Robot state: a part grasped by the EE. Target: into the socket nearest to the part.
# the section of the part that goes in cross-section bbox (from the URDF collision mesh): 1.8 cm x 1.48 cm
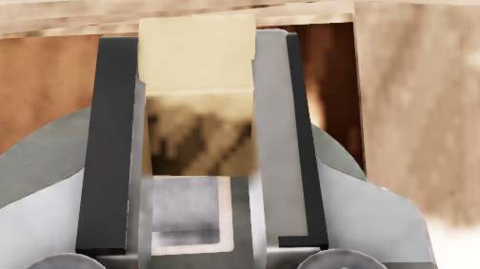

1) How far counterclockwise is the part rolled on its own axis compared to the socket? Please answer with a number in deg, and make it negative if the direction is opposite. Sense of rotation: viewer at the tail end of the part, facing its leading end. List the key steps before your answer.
Across its leading end, its midline runs from (143, 136) to (258, 138)
Matched to the socket, that would run from (143, 137) to (258, 137)
So it's rolled about 0°
Answer: 0
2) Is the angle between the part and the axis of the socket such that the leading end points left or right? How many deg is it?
Left, 4 degrees
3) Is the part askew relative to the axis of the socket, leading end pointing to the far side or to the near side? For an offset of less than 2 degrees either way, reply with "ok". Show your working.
Leading end at (200, 137)
20 mm back along its center line: (204, 49)
If it were straight, that would be at (190, 26)
The difference has a component of 19.8 px to the near side
At about 3.66 px/mm, that's 19.8 / 3.66 = 5.4 mm
Its tail end leans asin(5.4 / 20) = 16° that way, so its leading end points to the far side
Answer: Far side
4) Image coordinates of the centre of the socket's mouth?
(160, 211)
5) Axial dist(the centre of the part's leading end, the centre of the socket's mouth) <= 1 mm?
No
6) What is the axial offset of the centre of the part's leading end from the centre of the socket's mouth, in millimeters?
14.2 mm
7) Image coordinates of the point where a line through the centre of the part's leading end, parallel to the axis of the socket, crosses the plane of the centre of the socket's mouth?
(207, 206)
